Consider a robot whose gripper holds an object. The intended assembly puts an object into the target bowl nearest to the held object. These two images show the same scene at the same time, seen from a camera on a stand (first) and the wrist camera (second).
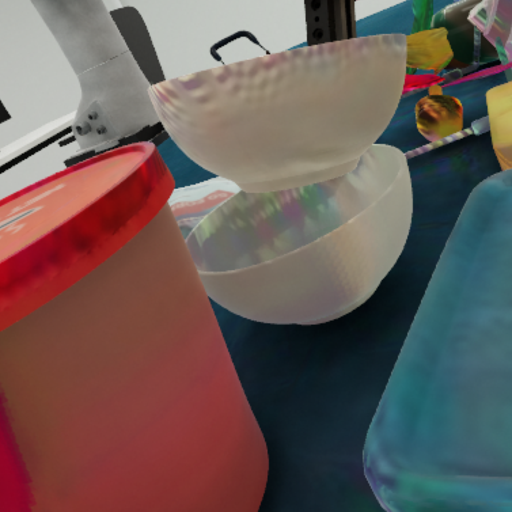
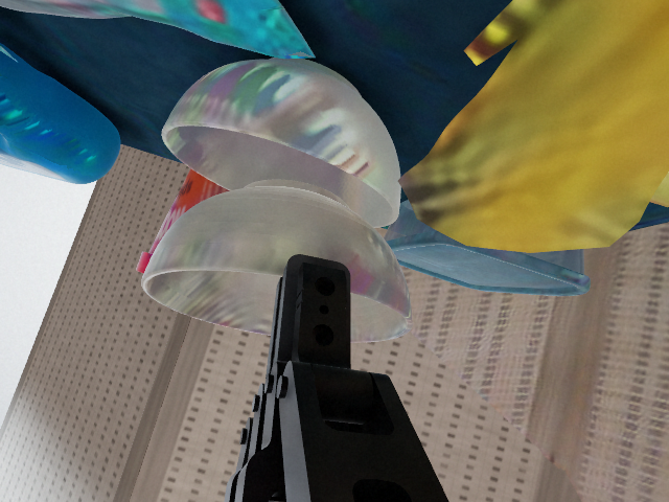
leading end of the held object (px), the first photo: [299, 179]
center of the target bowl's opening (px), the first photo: [288, 202]
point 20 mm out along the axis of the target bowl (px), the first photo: [271, 167]
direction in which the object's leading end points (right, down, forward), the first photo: [0.22, 0.96, 0.14]
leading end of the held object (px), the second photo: [297, 208]
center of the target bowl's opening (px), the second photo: [282, 185]
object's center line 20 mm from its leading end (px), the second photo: [290, 243]
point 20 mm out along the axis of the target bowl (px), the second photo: [271, 221]
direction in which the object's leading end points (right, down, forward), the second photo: [0.14, -0.92, 0.38]
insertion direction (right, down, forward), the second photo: [0.28, -0.95, 0.14]
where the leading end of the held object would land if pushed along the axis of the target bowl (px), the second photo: [302, 191]
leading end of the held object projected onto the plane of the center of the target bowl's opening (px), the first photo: [307, 195]

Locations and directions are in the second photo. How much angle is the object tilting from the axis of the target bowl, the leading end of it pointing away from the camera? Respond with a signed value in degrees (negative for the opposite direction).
+15

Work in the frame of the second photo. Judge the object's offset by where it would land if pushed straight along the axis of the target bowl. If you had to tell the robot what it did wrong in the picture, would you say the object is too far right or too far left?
I'd say it's too far right.

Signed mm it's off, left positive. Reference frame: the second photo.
-11 mm
